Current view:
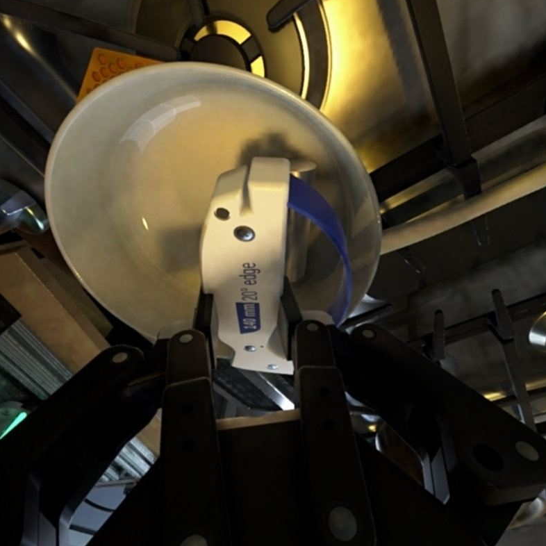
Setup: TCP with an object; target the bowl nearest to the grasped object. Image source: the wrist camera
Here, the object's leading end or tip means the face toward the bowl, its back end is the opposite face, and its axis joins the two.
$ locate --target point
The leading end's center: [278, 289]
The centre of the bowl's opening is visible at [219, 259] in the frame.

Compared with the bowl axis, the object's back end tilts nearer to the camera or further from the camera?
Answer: further
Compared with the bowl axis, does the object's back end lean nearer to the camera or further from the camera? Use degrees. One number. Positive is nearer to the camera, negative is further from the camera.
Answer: -14
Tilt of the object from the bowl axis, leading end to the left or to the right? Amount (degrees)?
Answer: 3° left
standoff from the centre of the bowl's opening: 20.5 mm
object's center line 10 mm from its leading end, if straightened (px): [277, 302]
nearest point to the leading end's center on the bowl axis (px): [211, 280]
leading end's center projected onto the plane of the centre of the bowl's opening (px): [279, 267]
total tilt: 14°
